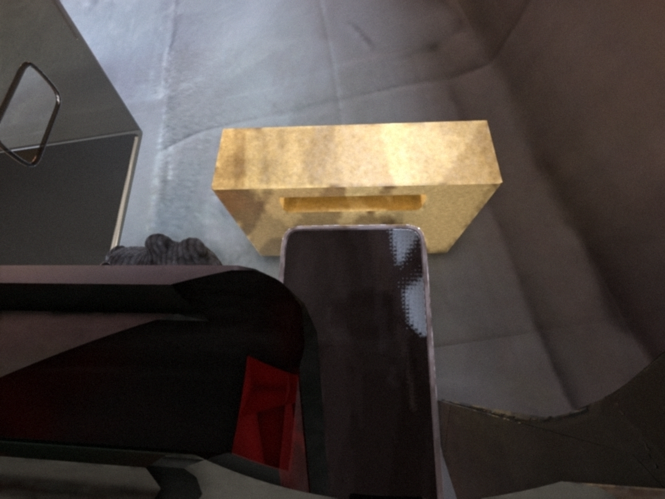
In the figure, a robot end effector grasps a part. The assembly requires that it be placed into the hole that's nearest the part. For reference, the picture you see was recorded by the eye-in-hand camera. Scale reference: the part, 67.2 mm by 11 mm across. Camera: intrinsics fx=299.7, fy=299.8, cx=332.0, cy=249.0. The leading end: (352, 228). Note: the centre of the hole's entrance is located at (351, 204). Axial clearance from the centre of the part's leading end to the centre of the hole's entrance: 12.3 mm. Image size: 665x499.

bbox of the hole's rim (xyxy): [278, 194, 427, 212]
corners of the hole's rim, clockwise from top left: (278, 197), (427, 194), (420, 210), (284, 212)
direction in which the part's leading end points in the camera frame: [0.03, -0.95, 0.31]
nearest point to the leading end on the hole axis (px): (352, 226)
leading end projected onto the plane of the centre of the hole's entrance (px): (352, 206)

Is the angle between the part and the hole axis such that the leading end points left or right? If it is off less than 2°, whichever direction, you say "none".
none

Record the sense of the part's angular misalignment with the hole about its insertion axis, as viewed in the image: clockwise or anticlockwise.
anticlockwise

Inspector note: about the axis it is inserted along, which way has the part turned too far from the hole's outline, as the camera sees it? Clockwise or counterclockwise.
counterclockwise

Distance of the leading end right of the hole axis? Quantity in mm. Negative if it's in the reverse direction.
0

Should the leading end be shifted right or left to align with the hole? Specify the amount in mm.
0 mm
